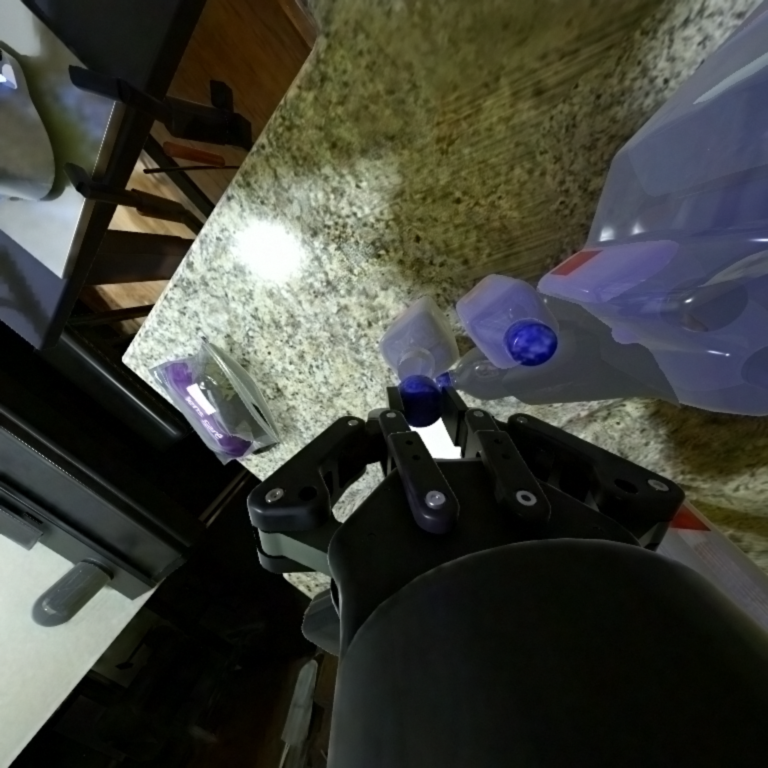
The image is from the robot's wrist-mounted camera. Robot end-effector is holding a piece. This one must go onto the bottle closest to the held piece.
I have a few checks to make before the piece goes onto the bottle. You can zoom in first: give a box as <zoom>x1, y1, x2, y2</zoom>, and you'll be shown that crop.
<zoom>370, 350, 470, 450</zoom>
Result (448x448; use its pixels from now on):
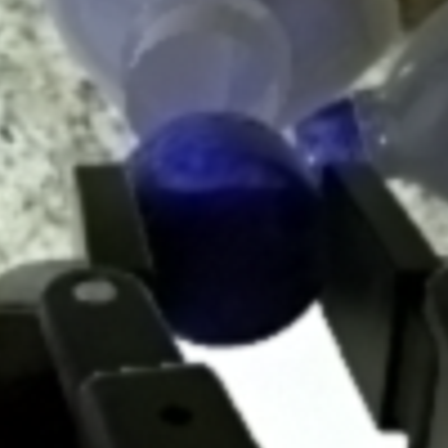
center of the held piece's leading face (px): (210, 204)
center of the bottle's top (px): (200, 102)
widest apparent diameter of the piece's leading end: 204 px
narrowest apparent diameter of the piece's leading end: 180 px
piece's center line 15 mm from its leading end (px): (226, 250)
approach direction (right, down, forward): [0.16, -0.42, 0.89]
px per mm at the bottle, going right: 5.9
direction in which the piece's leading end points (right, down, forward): [-0.03, -0.39, 0.92]
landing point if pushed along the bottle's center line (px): (217, 132)
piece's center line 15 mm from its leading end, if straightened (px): (205, 253)
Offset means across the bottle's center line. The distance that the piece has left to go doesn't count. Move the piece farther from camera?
No
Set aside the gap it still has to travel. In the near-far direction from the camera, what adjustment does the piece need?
Move it nearer the camera.
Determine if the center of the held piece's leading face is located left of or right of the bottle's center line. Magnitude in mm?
right, 3.6 mm
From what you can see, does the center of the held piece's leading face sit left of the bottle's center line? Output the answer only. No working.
no
